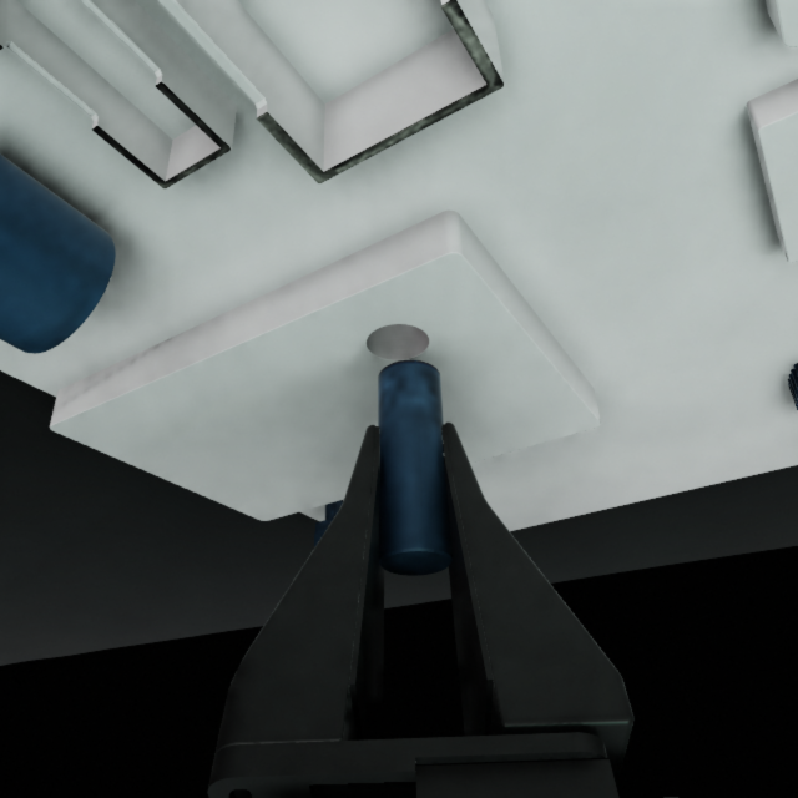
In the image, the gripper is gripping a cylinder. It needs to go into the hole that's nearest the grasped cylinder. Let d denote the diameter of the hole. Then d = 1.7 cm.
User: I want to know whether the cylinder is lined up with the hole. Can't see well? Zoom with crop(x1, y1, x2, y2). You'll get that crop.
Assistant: crop(130, 170, 570, 610)
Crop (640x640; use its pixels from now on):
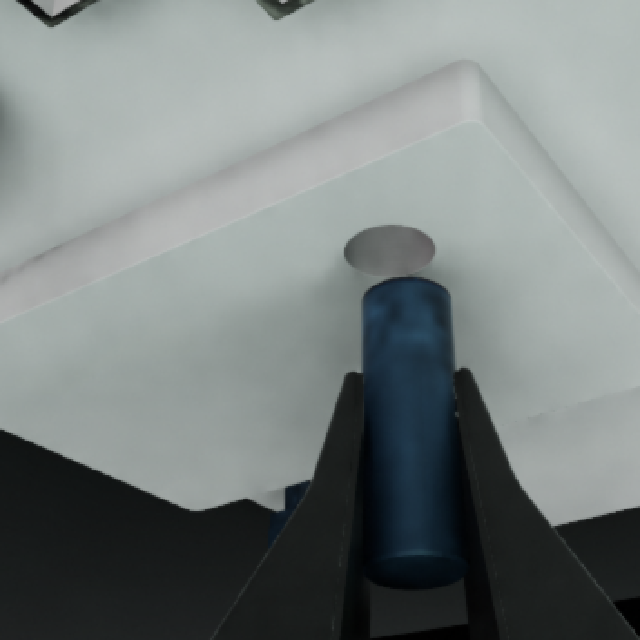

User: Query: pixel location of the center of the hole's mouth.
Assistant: [390, 252]

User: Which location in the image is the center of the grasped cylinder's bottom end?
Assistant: [406, 301]

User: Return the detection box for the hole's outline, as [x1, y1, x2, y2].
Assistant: [344, 225, 434, 277]

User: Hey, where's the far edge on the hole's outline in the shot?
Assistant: [391, 277]

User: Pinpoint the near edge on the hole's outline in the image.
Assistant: [388, 225]

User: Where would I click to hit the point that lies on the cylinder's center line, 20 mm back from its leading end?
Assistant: [409, 400]

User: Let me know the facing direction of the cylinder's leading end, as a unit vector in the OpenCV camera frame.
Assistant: [-0.02, -0.84, 0.54]

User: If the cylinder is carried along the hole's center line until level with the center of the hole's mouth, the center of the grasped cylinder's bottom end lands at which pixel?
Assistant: [402, 229]

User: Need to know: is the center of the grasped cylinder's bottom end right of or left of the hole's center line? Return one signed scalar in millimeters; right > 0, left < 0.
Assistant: 2.6

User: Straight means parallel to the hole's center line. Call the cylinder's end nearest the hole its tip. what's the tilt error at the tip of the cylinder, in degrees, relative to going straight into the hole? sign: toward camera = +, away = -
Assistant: -2.7°

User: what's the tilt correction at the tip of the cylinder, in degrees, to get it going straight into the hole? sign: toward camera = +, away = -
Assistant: +2.7°

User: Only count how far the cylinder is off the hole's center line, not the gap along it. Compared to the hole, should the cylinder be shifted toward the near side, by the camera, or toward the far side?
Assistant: Toward the far side, 7.2 mm.

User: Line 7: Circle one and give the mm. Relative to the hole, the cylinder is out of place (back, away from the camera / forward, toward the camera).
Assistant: Forward, toward the camera, 7.2 mm

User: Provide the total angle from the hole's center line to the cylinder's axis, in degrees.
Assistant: 2.8°
